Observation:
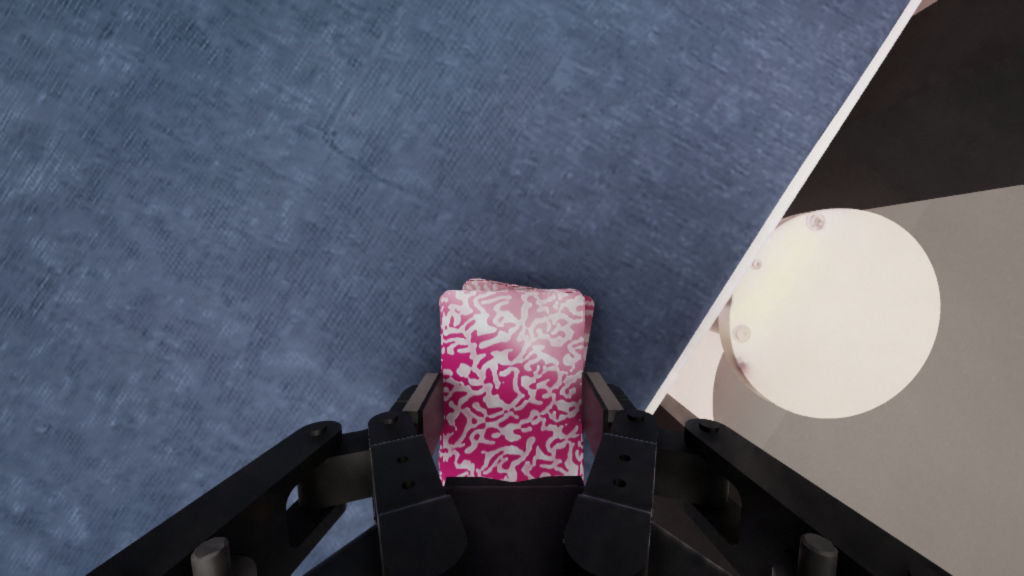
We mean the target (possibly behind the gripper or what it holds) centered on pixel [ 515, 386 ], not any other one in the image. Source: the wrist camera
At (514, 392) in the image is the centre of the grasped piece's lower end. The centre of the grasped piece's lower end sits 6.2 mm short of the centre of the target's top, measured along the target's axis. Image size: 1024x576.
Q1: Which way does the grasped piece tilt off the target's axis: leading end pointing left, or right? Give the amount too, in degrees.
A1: 0°
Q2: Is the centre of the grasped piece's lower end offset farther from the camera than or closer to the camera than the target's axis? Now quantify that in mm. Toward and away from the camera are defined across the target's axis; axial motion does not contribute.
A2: 1 mm farther
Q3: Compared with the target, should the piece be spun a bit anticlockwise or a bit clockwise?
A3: clockwise
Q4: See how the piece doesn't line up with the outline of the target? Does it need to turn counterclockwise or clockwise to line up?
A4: clockwise
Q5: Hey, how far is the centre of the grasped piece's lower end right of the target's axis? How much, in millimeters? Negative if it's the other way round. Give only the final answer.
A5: 0
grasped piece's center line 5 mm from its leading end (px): (514, 397)
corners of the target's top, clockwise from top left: (463, 278), (596, 298), (565, 490), (436, 473)
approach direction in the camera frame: [-0.01, -0.06, 1.00]
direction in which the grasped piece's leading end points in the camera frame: [-0.01, -0.06, 1.00]
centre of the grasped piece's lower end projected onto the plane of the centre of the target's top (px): (514, 387)
